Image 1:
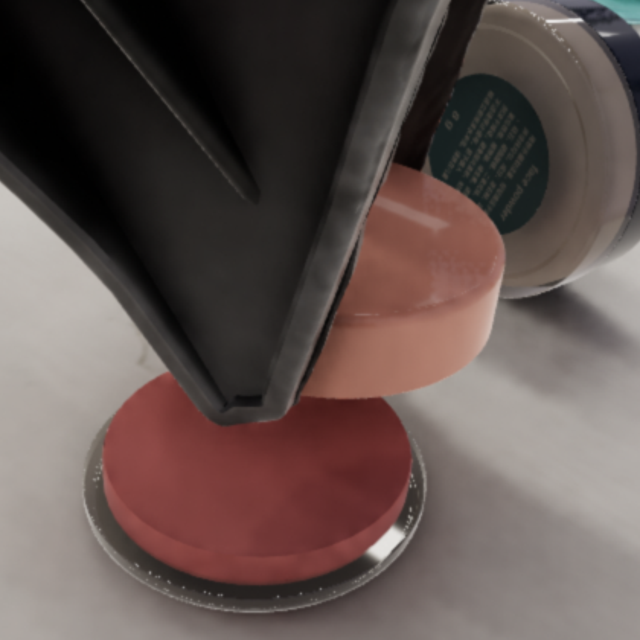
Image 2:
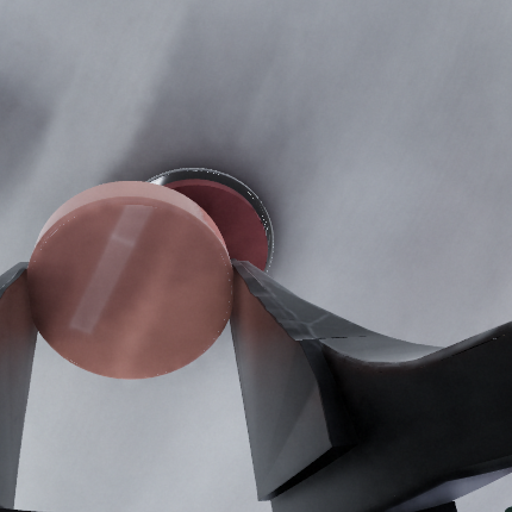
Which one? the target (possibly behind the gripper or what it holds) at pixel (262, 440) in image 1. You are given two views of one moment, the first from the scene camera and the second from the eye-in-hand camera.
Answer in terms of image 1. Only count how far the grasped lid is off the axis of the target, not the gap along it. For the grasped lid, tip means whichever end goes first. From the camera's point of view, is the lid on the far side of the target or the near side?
The far side

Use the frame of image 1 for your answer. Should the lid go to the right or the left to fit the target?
It should go to the left.
